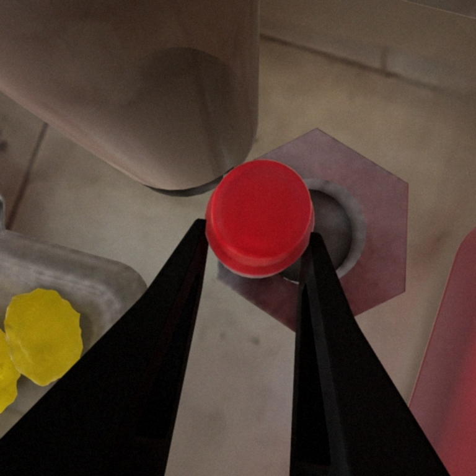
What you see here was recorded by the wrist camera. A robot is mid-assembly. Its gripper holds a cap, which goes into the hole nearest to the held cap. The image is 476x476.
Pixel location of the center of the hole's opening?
(312, 231)

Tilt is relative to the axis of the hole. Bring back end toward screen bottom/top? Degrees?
Toward screen bottom, 6°

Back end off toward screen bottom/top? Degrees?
Toward screen top, 6°

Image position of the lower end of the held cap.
(257, 228)

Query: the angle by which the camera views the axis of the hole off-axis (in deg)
10

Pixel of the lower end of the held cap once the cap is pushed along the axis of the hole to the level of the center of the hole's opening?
(257, 231)

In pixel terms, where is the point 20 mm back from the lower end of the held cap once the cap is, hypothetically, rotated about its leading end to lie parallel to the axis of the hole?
(256, 222)

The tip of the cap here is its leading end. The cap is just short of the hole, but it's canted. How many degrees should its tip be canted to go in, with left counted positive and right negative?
-2°

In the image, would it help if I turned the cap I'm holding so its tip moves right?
Yes

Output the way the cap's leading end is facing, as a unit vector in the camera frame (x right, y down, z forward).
[0.03, 0.17, 0.99]
